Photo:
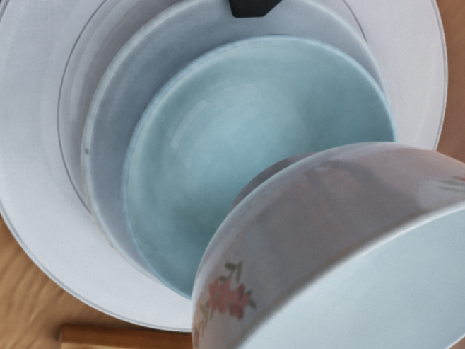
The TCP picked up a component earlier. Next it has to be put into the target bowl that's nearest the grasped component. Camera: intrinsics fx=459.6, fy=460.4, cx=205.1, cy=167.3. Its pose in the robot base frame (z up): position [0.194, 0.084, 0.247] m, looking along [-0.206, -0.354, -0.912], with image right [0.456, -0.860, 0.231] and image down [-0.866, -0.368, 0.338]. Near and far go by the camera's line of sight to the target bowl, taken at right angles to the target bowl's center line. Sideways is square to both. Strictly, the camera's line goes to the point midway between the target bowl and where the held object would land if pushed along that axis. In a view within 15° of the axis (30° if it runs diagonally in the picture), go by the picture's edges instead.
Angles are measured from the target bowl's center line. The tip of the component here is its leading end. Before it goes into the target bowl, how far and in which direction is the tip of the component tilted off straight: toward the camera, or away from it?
22° toward the camera
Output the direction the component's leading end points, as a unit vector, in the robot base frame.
[0.24, 0.31, -0.92]
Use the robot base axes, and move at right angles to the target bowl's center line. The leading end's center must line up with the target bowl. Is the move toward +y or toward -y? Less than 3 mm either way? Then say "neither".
+y
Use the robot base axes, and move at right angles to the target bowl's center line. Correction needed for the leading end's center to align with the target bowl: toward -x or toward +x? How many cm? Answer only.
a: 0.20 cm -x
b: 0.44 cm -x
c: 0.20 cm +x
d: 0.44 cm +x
c
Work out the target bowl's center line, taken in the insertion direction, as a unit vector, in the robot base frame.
[0.00, 0.00, -1.00]
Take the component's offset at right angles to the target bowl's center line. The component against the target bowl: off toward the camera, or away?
away
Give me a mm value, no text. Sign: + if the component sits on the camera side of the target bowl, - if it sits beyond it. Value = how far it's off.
-4.6
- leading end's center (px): (286, 204)
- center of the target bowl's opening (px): (269, 184)
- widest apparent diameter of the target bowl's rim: 281 px
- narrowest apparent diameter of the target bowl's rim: 243 px
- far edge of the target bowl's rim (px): (343, 262)
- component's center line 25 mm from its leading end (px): (322, 255)
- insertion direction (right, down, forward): [-0.23, -0.34, 0.91]
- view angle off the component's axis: 57 degrees
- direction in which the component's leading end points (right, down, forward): [-0.37, -0.63, 0.68]
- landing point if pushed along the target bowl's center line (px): (275, 192)
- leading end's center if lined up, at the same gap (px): (280, 196)
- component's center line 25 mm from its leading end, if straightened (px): (316, 236)
